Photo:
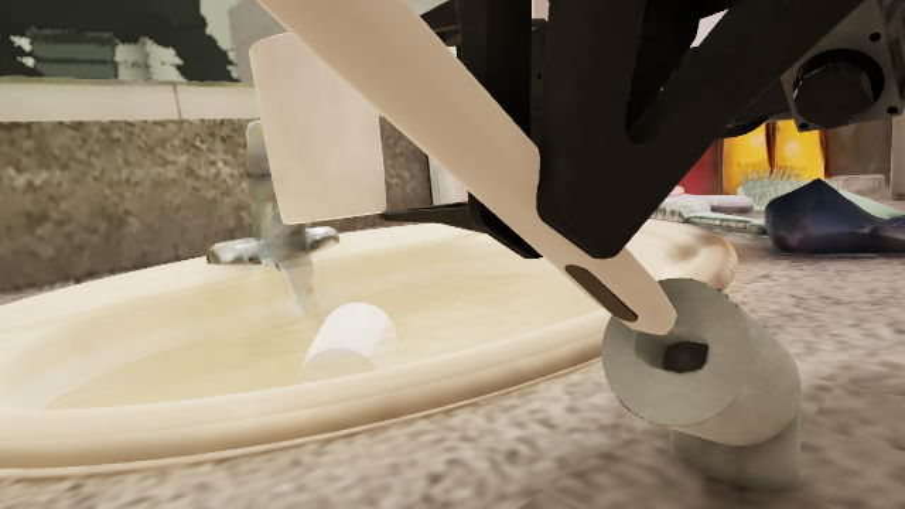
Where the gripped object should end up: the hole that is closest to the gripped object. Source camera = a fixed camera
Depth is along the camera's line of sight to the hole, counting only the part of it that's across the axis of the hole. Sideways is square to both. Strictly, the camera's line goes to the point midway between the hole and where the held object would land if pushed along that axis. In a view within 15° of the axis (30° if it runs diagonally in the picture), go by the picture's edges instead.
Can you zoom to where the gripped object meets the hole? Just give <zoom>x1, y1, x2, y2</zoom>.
<zoom>550, 220, 760, 430</zoom>
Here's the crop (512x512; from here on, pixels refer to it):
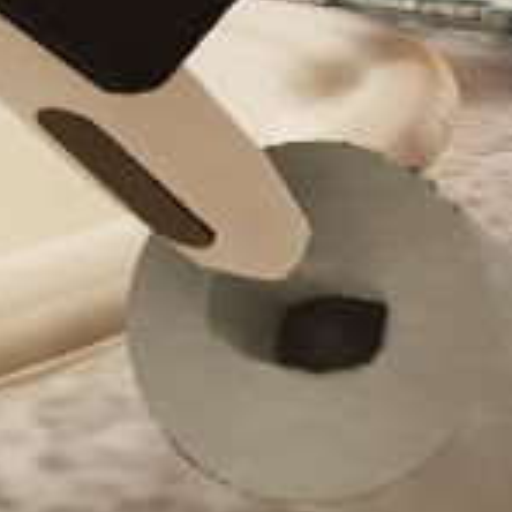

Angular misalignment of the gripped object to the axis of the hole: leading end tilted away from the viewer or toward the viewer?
Toward

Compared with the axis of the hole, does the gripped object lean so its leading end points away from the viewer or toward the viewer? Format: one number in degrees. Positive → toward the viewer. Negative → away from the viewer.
+13

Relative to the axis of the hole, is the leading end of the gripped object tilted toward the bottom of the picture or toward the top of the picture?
Down

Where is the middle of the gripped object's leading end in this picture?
(267,260)

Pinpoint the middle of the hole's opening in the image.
(292,312)

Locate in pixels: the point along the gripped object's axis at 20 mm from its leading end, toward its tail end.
(119,115)

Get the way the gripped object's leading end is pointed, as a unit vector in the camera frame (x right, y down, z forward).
[0.68, 0.54, 0.50]

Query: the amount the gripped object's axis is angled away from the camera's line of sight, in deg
39 degrees

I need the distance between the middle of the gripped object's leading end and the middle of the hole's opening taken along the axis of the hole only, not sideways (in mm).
7 mm

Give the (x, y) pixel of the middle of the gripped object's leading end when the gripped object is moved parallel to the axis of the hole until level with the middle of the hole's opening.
(304,282)
